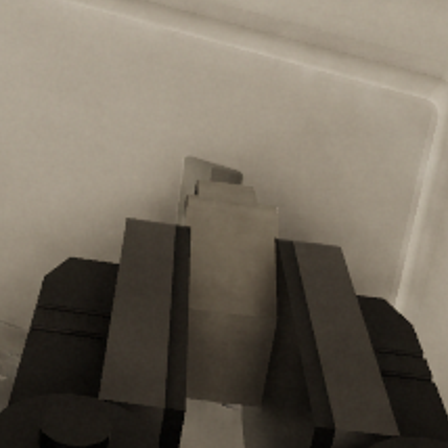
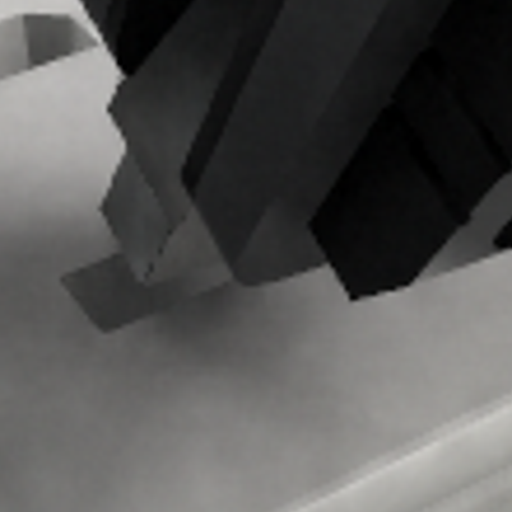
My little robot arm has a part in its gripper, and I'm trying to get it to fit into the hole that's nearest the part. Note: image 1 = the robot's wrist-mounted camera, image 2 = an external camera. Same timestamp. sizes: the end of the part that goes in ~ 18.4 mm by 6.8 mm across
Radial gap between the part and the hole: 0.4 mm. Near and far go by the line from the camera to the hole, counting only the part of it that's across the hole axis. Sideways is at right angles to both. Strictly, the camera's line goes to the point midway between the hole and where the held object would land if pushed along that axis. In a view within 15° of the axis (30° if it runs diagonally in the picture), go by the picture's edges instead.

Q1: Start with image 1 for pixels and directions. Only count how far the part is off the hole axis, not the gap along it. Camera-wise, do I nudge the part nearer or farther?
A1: farther
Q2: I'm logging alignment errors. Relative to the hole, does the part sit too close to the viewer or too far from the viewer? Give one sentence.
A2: It sits too close to the viewer.
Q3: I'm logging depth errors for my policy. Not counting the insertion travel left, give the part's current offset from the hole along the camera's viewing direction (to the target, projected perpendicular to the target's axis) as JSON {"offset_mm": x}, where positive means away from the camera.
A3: {"offset_mm": -2.9}
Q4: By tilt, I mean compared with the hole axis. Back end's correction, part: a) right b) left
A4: b
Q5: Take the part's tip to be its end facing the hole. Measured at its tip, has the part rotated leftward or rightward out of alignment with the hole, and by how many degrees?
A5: Leftward, 16°
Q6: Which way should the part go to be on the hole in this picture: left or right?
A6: left
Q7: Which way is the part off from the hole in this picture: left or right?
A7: right
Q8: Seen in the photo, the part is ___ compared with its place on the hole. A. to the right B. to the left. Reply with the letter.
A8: A
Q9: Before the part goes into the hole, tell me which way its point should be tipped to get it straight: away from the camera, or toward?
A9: Toward
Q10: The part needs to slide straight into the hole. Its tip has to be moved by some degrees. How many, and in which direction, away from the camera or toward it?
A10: 20 degrees, toward the camera.
